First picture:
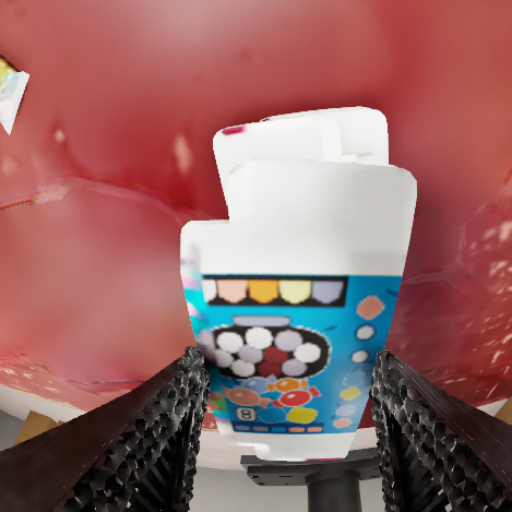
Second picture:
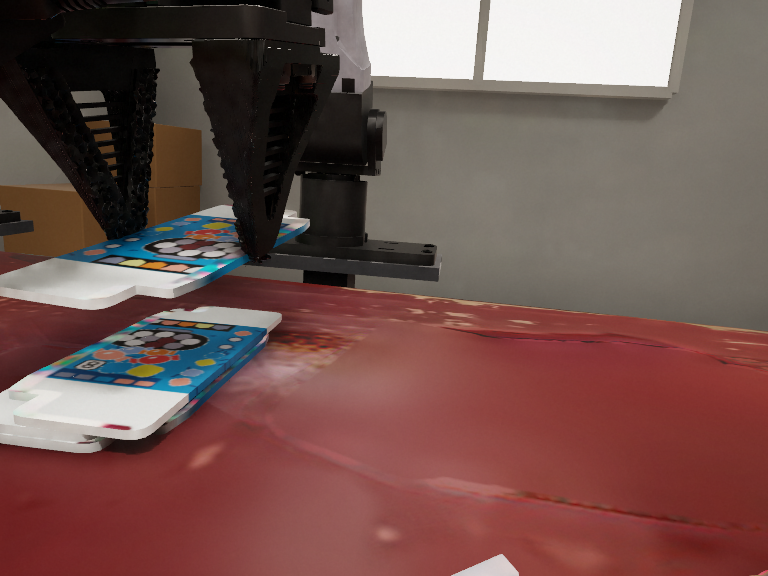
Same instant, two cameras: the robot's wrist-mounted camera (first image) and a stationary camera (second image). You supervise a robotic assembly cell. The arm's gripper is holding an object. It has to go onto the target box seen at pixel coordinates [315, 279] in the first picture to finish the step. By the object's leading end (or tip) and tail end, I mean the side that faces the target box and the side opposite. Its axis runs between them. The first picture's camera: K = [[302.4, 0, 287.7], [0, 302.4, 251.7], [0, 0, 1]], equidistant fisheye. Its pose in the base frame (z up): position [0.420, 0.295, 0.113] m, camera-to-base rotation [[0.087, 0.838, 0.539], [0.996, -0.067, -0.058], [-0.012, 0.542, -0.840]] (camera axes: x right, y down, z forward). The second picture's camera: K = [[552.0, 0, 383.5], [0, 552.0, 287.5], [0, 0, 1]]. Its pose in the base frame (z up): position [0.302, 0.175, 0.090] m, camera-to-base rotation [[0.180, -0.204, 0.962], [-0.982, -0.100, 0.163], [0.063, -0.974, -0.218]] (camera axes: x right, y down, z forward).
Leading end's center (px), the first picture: (288, 369)
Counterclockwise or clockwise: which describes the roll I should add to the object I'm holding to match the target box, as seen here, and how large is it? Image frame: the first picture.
Counterclockwise, 9°.
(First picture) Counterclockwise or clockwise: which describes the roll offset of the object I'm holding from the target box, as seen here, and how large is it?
Clockwise, 9°.
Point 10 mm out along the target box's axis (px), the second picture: (165, 324)
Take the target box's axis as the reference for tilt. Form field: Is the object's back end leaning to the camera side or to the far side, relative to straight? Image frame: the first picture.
The back end leans 7° to the camera side.
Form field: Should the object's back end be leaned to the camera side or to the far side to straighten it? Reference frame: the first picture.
The back end should be leaned 7° to the far side.
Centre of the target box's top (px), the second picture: (165, 348)
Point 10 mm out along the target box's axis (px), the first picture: (316, 294)
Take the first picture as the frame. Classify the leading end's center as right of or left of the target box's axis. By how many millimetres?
Left, 11.3 mm
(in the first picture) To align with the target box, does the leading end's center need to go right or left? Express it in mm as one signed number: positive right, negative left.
11.3
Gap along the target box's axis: 42.7 mm
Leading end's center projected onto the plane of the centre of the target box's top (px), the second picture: (196, 347)
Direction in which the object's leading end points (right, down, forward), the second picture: [-0.03, 0.94, 0.34]
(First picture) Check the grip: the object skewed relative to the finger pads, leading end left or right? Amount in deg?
Unclear from this view: somewhere between 3° left and 26° right. A closer look or another angle would help.
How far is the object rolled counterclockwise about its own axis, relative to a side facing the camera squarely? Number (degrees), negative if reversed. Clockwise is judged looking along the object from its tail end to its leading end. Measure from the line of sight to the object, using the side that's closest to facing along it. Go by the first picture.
-1
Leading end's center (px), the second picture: (195, 247)
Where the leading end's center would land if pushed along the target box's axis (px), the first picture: (290, 289)
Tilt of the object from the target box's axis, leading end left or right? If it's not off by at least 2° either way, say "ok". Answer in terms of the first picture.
ok
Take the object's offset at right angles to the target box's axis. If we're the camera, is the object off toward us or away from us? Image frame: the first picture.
away from us
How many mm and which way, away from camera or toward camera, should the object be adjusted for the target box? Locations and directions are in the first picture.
4.9 mm toward the camera.
